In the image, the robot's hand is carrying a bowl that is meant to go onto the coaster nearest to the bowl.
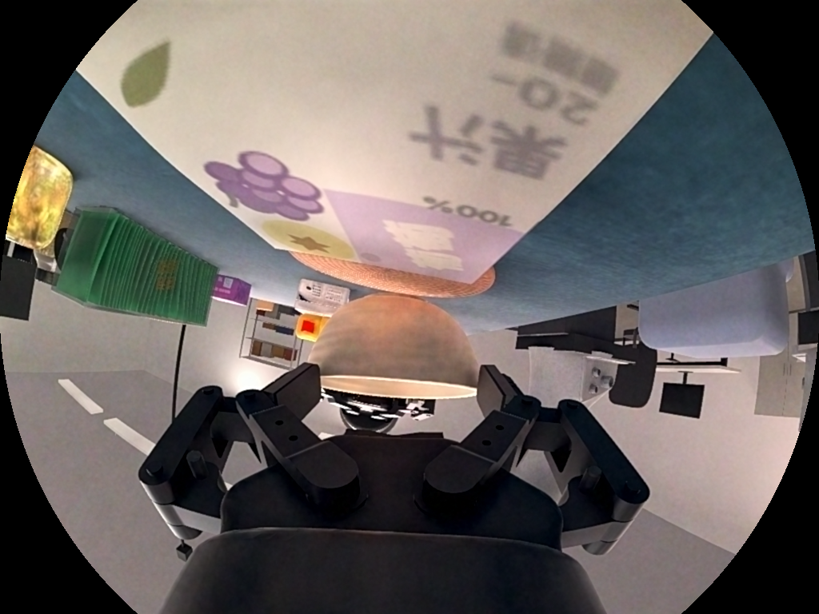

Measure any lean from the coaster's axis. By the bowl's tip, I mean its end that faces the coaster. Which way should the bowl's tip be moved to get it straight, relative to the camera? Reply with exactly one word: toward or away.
toward
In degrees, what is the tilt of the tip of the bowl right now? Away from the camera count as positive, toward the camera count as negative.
+15°
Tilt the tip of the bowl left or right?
Right
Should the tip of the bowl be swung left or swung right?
It should be swung right.
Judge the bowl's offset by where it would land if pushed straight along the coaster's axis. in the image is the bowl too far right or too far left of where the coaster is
too far right
